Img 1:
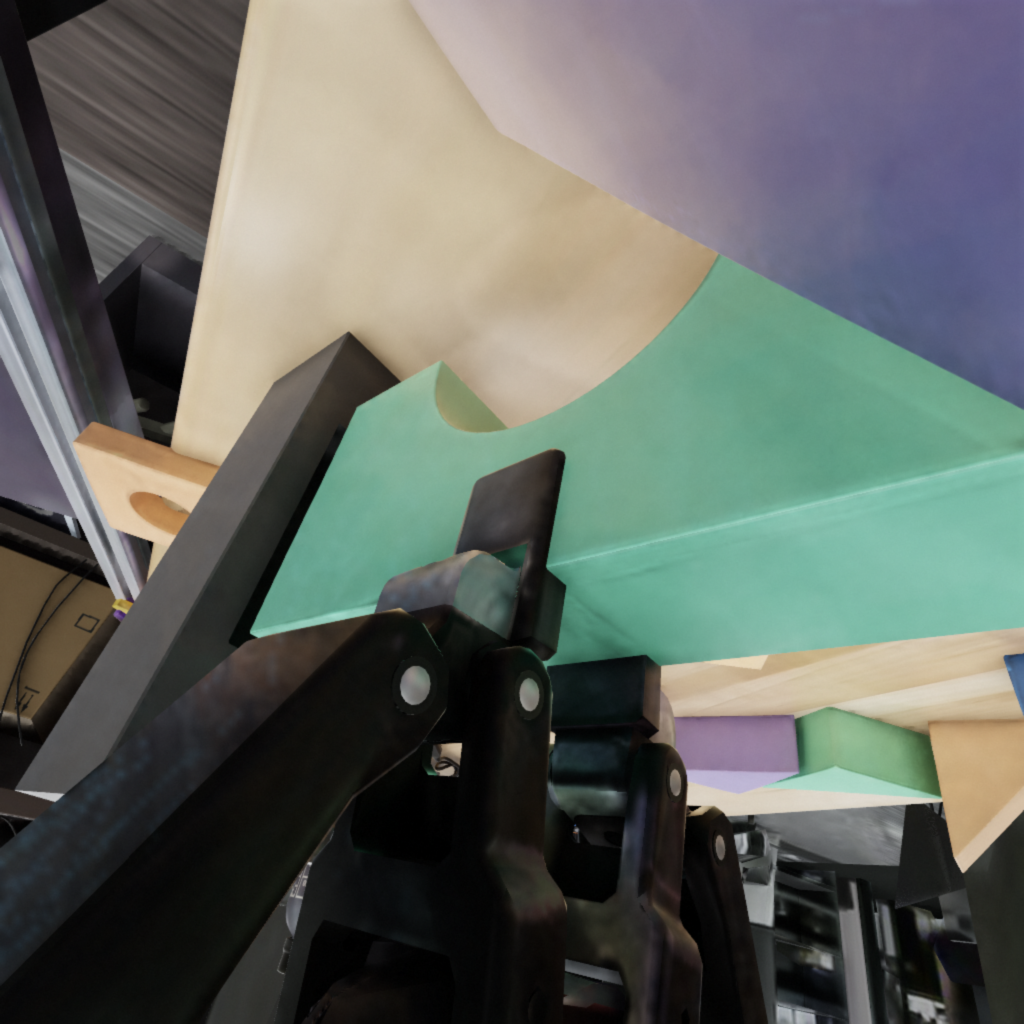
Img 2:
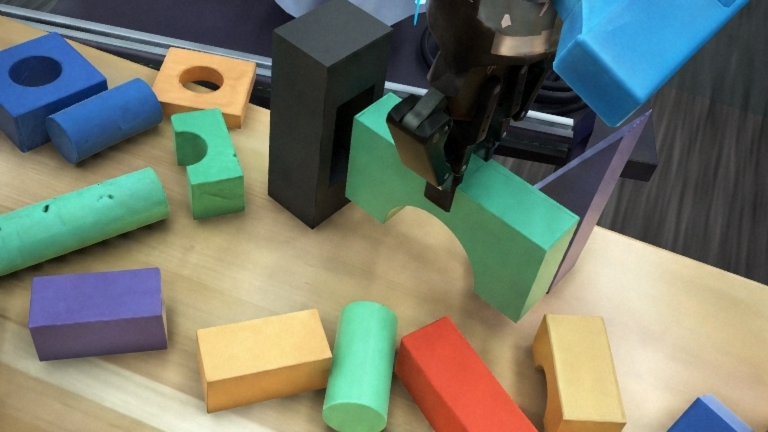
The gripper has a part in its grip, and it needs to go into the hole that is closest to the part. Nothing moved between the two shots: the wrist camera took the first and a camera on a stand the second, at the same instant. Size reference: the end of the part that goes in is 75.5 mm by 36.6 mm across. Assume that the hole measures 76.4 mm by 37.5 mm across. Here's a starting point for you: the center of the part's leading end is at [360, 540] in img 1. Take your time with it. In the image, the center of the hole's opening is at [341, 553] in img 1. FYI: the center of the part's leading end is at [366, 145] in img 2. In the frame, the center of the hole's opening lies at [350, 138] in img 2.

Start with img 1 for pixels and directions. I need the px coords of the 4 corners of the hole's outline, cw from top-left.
[339, 423], [420, 491], [344, 702], [227, 642]

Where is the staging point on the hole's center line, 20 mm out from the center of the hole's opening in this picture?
[385, 538]

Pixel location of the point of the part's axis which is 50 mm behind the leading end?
[493, 495]

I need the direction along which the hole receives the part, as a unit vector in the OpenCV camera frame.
[-0.78, 0.25, 0.58]

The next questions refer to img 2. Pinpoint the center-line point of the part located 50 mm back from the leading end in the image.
[422, 184]

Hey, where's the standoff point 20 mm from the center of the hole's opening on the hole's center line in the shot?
[372, 153]

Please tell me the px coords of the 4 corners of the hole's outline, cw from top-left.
[336, 107], [375, 83], [363, 164], [327, 189]

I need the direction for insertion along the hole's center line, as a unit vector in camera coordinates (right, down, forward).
[-0.75, -0.55, 0.37]

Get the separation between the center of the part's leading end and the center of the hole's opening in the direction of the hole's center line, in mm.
12 mm

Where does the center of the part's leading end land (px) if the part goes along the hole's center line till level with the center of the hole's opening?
[353, 136]

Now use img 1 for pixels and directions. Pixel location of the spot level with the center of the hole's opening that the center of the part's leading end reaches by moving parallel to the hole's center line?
[334, 549]

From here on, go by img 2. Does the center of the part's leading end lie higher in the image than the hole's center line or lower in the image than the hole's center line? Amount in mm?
higher, 2 mm

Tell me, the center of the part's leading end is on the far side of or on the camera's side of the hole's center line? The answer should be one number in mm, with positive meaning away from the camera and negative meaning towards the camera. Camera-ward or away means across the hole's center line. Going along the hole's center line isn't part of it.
2

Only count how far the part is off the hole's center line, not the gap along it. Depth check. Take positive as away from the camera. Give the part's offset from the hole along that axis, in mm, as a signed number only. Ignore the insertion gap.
+2

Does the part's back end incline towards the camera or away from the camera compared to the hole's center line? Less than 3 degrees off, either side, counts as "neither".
neither

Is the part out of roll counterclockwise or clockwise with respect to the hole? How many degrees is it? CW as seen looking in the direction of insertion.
counterclockwise, 1 degree

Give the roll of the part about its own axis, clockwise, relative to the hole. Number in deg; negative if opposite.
-1

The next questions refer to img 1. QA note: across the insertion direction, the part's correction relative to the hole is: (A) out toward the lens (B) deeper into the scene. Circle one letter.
B

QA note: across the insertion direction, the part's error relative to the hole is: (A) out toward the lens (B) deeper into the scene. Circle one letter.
A
